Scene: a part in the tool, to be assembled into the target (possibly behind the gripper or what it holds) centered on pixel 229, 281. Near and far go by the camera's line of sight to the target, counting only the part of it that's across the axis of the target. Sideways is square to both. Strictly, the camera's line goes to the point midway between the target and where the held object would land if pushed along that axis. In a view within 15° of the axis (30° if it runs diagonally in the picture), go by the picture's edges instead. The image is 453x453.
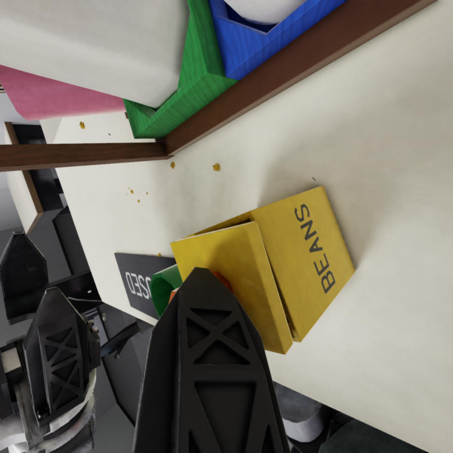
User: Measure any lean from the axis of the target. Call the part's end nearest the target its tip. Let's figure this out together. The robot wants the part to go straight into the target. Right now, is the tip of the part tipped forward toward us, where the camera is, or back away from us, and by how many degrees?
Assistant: Back away from us, 3 degrees.
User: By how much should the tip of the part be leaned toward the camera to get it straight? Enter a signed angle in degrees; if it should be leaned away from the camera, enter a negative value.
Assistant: 3°
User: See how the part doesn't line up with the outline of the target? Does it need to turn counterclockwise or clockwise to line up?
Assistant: counterclockwise
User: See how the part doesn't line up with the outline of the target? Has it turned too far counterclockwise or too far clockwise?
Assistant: clockwise
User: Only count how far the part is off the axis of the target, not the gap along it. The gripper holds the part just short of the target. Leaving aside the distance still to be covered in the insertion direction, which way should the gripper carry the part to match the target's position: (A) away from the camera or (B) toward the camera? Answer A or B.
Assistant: A
